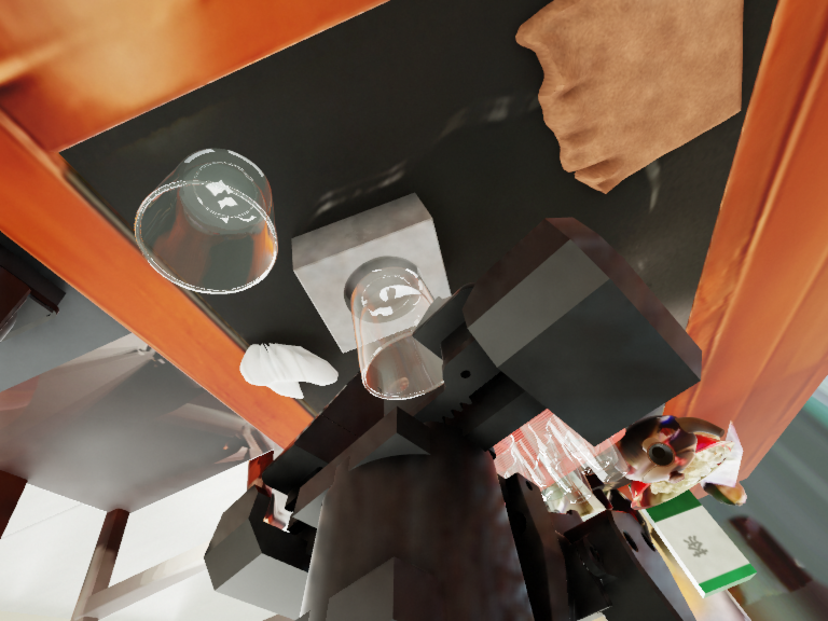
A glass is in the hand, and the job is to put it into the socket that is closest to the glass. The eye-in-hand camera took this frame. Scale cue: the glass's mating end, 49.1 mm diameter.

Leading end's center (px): (386, 294)
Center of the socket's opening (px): (384, 291)
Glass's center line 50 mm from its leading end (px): (410, 356)
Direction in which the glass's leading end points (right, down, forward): [-0.31, -0.67, 0.67]
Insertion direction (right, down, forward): [-0.27, -0.62, 0.74]
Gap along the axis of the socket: 4.2 mm
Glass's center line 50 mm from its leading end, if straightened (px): (406, 351)
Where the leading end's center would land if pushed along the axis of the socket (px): (385, 290)
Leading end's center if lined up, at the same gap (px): (385, 295)

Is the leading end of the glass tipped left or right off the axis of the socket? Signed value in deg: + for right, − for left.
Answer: -1

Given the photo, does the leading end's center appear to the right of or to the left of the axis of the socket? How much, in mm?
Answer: Right, 0.5 mm

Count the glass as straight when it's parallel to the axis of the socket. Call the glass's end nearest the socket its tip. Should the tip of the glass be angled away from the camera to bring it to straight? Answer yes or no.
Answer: yes
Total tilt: 5 degrees
